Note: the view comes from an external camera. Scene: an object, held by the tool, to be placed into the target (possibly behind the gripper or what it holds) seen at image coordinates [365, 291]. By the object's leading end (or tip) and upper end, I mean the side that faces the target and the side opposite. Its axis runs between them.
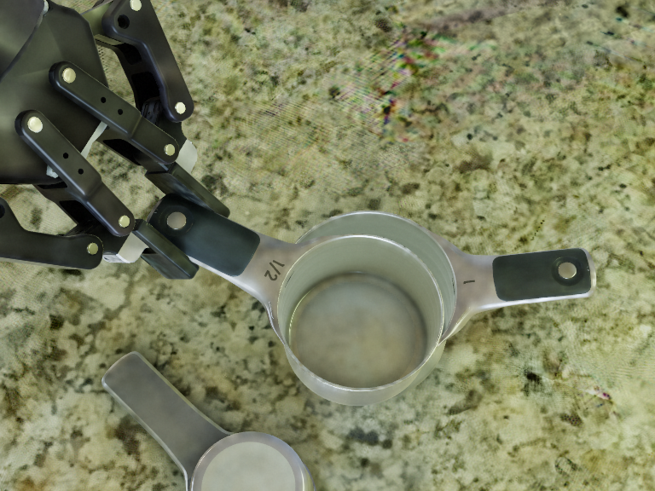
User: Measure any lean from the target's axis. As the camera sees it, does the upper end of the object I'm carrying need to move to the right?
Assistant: No
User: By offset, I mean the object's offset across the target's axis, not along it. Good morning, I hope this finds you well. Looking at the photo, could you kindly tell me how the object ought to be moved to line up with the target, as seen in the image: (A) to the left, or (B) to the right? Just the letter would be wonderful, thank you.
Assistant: B
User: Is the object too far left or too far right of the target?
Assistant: left
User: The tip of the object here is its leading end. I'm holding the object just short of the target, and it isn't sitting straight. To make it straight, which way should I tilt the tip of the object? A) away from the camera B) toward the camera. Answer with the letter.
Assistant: B
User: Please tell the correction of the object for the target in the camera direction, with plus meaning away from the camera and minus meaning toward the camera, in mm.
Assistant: +25.4 mm
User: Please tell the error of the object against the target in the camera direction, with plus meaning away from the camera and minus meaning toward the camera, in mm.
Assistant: -25.4 mm
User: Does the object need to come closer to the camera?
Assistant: No.
